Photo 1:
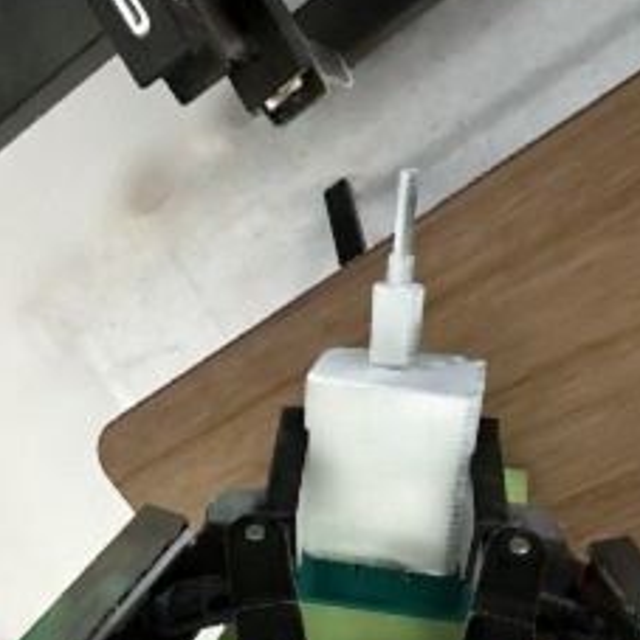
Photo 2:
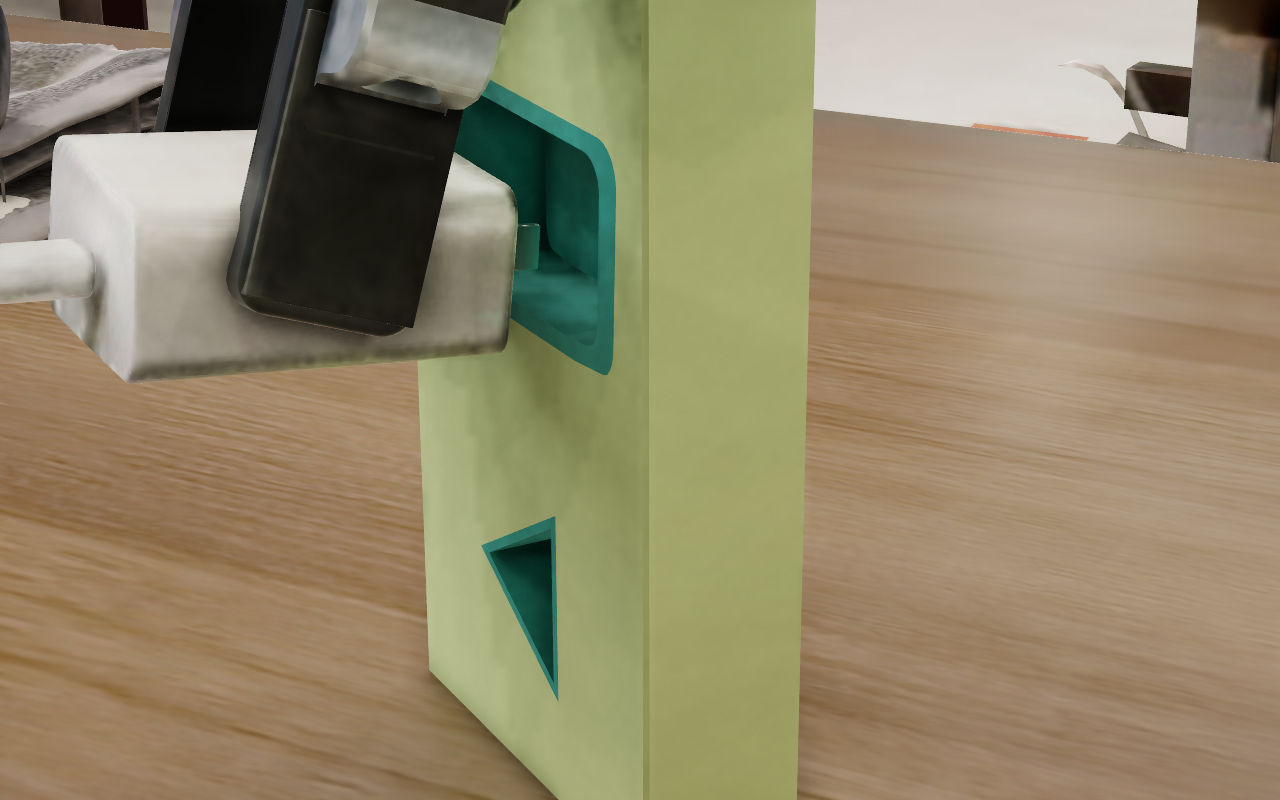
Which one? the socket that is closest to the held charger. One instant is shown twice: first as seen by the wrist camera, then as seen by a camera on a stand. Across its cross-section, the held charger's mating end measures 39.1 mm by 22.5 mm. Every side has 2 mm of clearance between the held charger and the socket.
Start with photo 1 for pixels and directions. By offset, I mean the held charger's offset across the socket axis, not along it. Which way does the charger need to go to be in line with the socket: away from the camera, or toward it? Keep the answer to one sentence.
It needs to go toward the camera.
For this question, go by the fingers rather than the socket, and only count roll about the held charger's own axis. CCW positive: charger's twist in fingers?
-7°
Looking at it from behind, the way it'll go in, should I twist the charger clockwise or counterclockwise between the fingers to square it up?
counterclockwise
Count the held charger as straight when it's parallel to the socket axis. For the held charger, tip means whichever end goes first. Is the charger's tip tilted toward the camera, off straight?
No.
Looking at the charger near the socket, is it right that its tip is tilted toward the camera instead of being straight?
No
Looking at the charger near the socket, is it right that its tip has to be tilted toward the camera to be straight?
Yes
